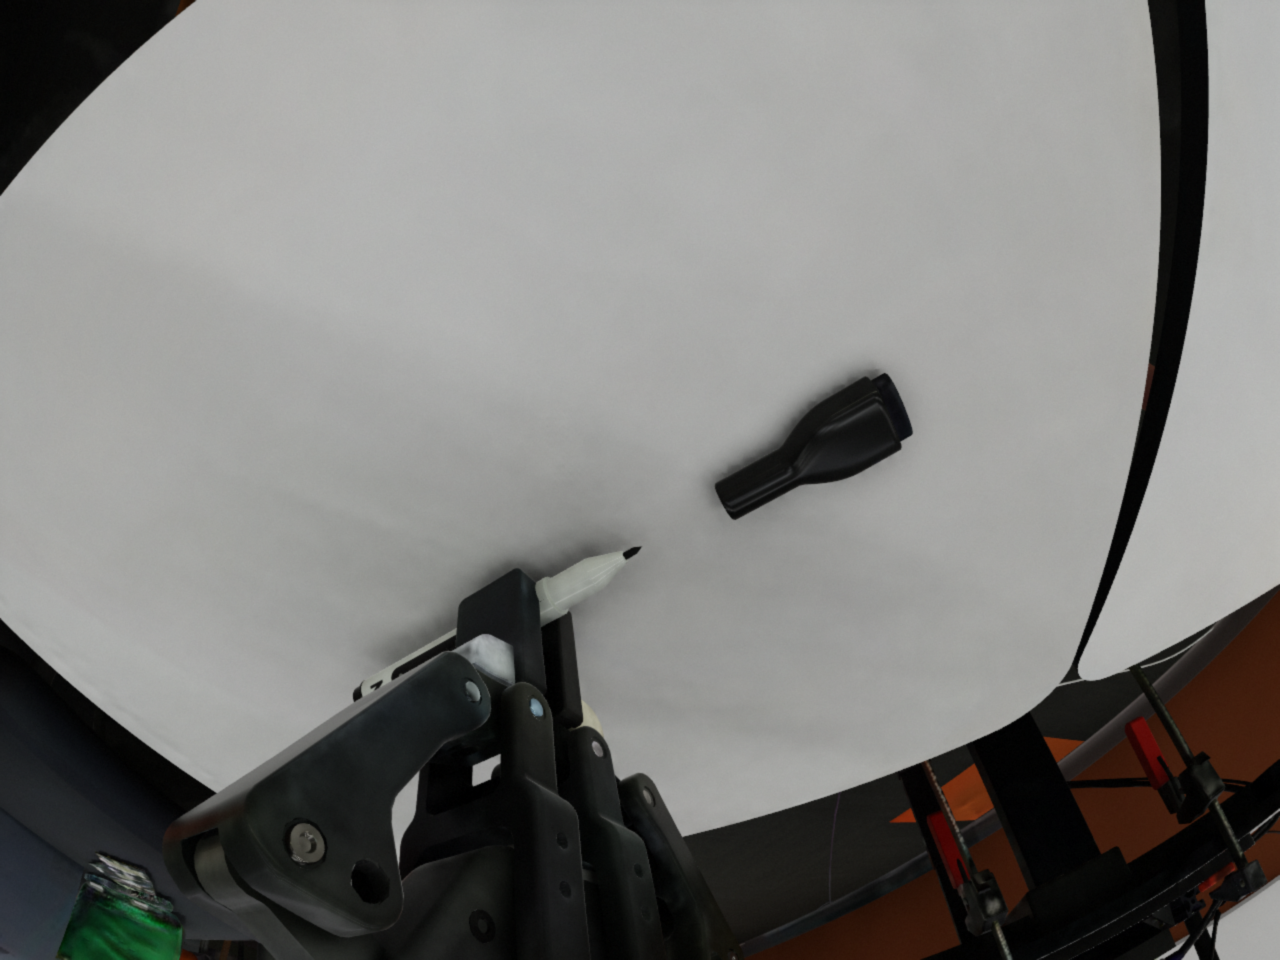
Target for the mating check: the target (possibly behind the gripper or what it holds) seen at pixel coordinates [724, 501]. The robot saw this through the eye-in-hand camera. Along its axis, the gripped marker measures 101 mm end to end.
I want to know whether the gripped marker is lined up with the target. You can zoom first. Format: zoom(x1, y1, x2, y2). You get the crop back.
zoom(510, 440, 740, 670)
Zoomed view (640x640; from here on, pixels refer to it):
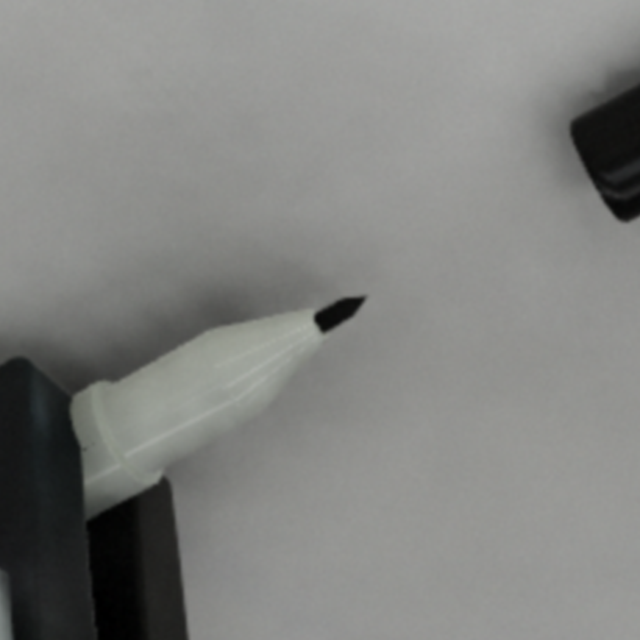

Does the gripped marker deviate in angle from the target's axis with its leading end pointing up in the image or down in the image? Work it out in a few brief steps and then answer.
Leading end at (368, 295)
20 mm back along its center line: (179, 403)
If it were straight, that would be at (179, 394)
The difference has a component of 7.4 px down in the image
At about 11.18 px/mm, that's 7.4 / 11.18 = 0.7 mm
Its back end leans asin(0.7 / 20) = 2° that way, so its leading end points up in the image
Answer: up

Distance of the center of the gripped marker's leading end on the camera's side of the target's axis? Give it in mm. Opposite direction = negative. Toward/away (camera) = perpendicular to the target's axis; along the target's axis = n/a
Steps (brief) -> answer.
Leading end at (368, 295), target at (596, 172)
Gap along the axis ≈ 21.9 mm
Pushed straight in, it lands at (591, 176)
Its miss has a component of 6.9 px closer to the camera
Scale that way ≈ 1.82 px/mm
Offset = 6.9 / 1.82 = 3.8 mm
Answer: 3.8

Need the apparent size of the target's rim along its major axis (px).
100

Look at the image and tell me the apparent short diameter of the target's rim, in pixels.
15

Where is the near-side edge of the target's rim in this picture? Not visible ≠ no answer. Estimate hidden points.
(589, 176)

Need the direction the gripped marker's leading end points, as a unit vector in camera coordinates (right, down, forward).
[0.84, -0.51, -0.21]
